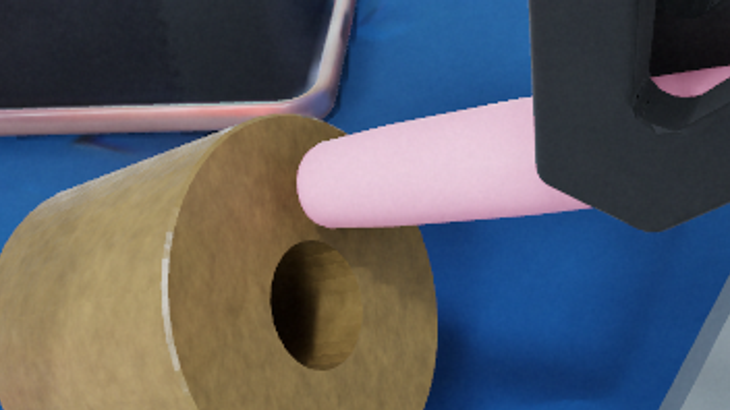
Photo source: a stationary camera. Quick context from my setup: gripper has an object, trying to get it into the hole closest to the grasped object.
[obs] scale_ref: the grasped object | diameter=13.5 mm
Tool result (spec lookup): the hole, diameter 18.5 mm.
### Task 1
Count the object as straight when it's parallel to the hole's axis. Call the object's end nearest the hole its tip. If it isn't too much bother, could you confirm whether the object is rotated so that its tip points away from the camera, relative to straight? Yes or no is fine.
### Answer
No
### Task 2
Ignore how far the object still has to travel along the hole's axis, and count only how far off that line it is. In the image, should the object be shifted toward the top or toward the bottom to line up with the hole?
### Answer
Toward the bottom
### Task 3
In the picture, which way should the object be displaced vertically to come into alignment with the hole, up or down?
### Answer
Down
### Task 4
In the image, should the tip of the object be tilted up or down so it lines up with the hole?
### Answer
down
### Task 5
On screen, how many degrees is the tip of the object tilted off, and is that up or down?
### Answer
6.0°, up
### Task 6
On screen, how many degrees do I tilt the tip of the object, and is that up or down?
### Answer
6.0°, down
